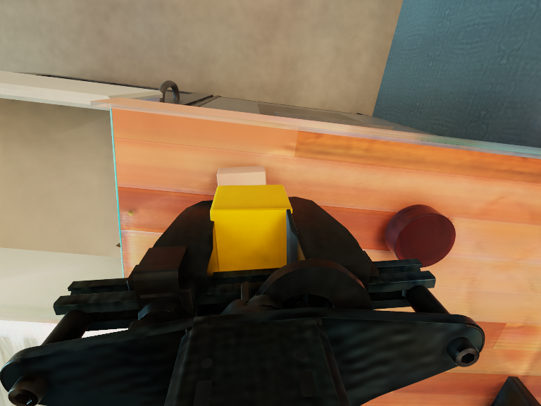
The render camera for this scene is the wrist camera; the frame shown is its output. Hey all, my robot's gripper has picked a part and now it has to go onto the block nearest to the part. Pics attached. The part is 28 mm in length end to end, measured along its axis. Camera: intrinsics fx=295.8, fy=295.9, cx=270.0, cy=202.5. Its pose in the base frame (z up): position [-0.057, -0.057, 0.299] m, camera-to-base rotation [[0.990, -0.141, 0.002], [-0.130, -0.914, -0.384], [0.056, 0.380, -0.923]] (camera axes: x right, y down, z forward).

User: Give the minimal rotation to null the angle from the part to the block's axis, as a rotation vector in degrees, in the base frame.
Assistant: [1, -1, 0]
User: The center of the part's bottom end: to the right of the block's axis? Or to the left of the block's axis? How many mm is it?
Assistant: 4.7 mm right
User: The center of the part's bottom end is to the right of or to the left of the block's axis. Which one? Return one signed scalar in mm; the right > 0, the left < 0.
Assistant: 4.7
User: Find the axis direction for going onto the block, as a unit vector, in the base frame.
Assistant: [0.00, 0.00, -1.00]
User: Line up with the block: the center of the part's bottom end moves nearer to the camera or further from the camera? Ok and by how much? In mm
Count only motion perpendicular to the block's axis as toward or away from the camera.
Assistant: 8.7 mm further
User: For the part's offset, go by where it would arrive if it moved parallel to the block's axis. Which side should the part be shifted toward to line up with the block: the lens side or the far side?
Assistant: the far side
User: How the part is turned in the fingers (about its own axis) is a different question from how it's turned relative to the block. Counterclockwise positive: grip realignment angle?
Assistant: +2°
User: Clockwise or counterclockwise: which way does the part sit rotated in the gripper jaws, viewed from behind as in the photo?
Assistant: Clockwise
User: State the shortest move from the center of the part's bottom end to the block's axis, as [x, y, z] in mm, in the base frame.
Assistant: [-6.4, -7.6, 0.0]
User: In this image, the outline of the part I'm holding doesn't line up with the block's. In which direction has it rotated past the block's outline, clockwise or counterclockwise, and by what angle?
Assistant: Clockwise, 3°.
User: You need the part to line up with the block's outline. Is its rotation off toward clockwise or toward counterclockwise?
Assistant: It's off toward clockwise.
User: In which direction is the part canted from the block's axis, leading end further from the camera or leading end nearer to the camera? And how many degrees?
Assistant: 1° further
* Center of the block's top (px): (242, 195)
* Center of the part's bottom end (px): (251, 214)
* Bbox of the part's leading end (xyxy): [217, 183, 283, 243]
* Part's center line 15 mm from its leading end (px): (251, 229)
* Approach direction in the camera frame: [-0.06, -0.38, 0.92]
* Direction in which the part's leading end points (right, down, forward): [-0.07, -0.36, 0.93]
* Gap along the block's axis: 45.4 mm
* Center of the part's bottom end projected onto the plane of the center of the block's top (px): (251, 182)
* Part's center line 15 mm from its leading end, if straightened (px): (251, 230)
